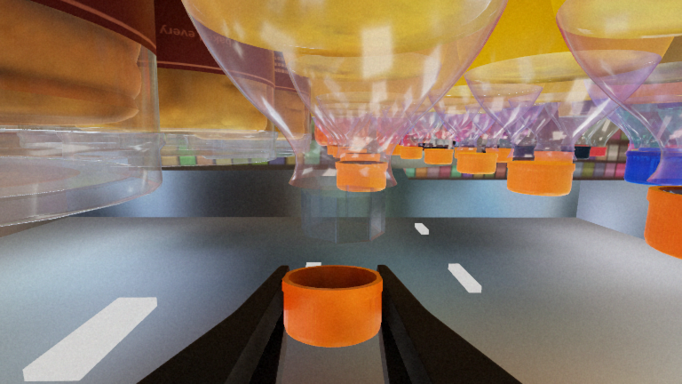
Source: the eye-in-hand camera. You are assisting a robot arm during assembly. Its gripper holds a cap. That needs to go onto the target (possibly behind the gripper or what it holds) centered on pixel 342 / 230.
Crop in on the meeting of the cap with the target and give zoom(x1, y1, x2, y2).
zoom(240, 180, 430, 370)
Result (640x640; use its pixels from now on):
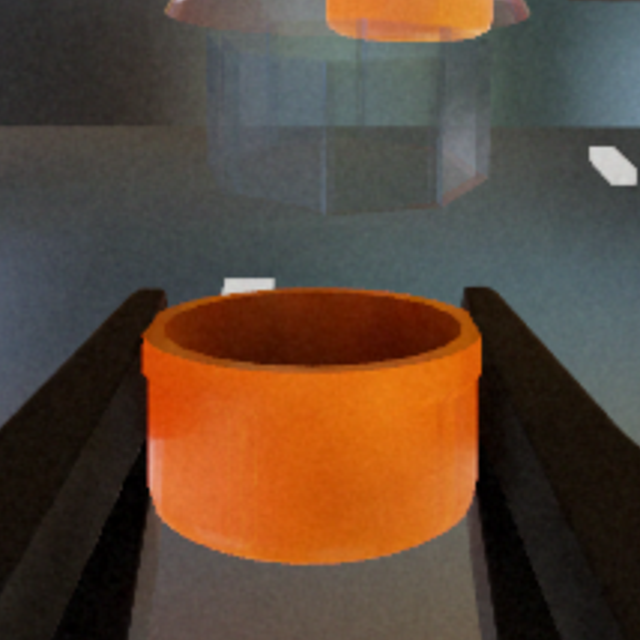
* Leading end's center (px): [313, 324]
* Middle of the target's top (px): [345, 171]
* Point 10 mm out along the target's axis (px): [345, 273]
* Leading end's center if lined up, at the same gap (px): [344, 313]
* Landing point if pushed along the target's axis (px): [314, 178]
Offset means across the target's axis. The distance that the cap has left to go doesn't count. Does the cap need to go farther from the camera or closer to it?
Farther from the camera, by 2.3 mm.
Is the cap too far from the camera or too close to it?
Too close to the camera, by 2.3 mm.
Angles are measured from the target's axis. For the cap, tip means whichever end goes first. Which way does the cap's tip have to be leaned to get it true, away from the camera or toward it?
Toward
